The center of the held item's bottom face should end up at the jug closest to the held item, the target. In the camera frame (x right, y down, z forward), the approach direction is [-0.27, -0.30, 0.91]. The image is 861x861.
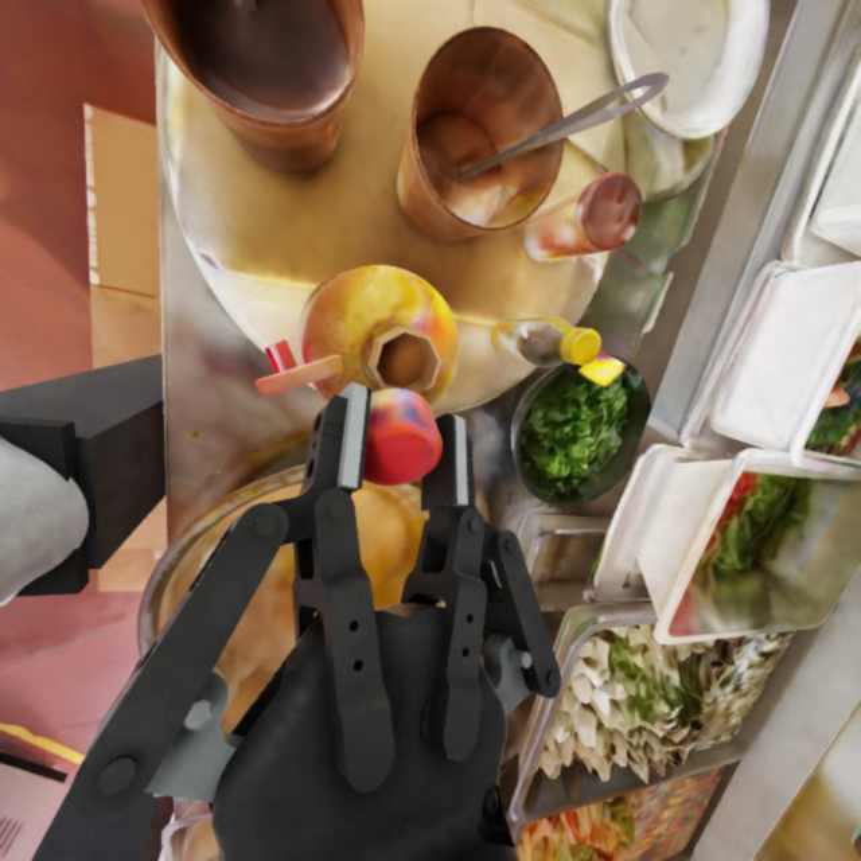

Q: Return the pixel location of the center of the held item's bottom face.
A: (389, 420)
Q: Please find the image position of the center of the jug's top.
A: (408, 365)
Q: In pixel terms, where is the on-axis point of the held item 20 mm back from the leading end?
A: (398, 456)
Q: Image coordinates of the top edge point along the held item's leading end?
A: (391, 386)
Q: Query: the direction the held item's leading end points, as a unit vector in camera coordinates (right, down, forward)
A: [-0.24, -0.69, 0.68]
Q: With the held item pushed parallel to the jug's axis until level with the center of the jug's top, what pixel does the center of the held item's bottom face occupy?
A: (386, 415)
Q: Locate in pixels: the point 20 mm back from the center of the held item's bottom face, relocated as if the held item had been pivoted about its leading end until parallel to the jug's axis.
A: (398, 436)
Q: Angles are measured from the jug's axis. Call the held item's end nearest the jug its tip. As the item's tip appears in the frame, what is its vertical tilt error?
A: Tip tilted up
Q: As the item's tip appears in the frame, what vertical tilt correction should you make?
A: Tip tilted down
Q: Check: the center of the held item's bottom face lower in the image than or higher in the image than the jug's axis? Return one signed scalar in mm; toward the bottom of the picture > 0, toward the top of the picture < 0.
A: 21.6
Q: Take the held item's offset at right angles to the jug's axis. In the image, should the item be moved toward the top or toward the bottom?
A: Top
